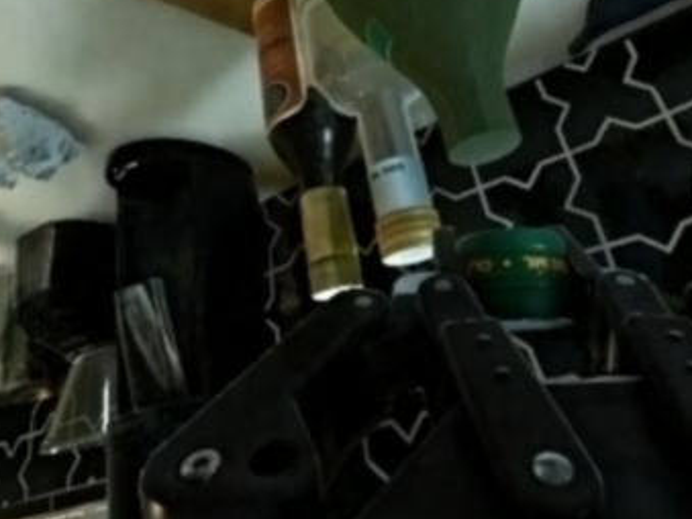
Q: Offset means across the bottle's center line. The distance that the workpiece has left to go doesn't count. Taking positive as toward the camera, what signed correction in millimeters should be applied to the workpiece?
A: -10 mm
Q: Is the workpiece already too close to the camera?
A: Yes
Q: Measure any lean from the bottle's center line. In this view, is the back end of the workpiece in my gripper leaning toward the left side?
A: Yes
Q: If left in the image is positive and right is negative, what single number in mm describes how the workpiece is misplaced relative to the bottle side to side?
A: +2 mm
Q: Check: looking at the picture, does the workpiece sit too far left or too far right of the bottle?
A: Too far left
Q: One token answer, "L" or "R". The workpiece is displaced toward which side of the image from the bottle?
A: L
